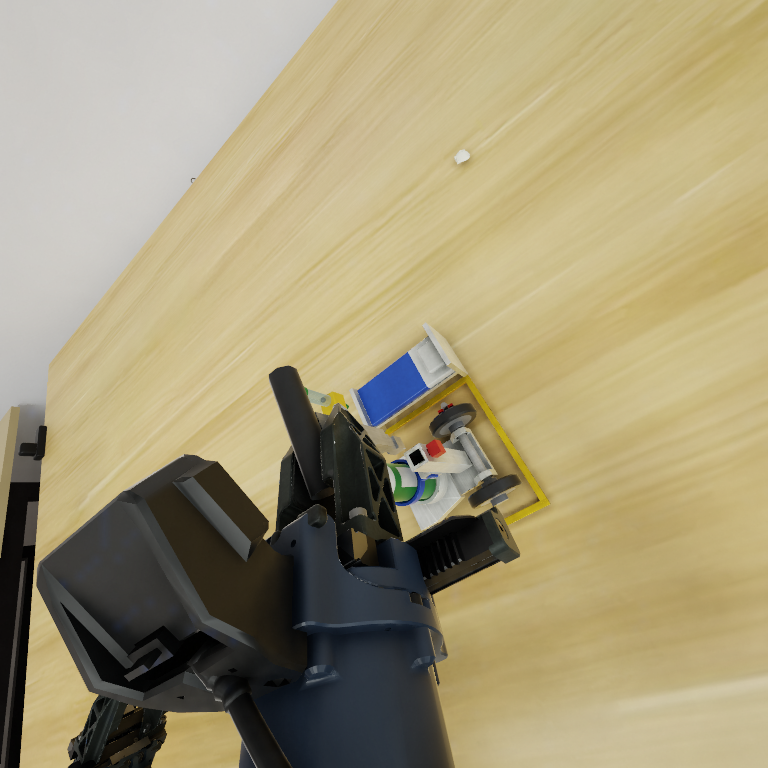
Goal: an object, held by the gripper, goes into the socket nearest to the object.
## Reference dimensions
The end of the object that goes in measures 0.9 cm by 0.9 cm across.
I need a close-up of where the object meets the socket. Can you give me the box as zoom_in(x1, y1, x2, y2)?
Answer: zoom_in(340, 400, 440, 500)
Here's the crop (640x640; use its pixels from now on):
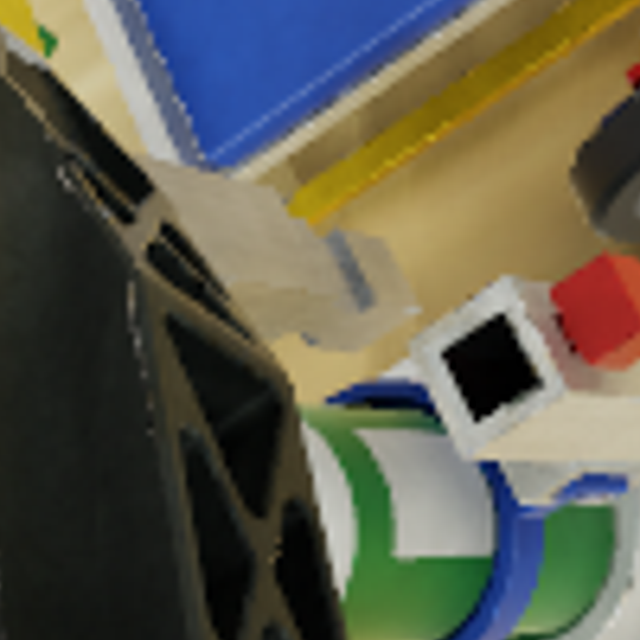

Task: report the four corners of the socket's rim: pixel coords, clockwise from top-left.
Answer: (428, 350), (498, 303), (540, 384), (468, 430)

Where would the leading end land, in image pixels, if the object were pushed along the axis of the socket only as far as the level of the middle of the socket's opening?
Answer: (459, 309)

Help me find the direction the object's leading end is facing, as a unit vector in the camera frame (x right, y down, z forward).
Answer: [0.45, 0.23, 0.86]

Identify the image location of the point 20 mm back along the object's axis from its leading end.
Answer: (301, 283)

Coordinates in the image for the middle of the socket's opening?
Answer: (483, 366)

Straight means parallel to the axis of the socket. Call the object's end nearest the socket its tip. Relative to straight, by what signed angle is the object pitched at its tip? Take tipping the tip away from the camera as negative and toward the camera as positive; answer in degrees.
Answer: -5°

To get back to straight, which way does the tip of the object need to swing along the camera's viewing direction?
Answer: Toward the camera

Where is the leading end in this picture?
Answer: (384, 298)

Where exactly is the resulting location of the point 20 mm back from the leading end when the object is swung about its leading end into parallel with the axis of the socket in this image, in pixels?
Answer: (285, 284)

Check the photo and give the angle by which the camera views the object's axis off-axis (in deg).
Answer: 25

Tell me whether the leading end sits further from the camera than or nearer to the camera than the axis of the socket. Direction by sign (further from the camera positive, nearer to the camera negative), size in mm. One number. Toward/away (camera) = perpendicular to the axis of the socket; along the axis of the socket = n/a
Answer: 3.8

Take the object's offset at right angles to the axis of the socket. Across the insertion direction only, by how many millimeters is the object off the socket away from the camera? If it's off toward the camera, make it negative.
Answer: +3.8 mm

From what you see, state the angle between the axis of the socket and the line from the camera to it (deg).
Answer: 27

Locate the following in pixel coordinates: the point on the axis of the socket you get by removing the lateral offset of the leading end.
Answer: (408, 359)
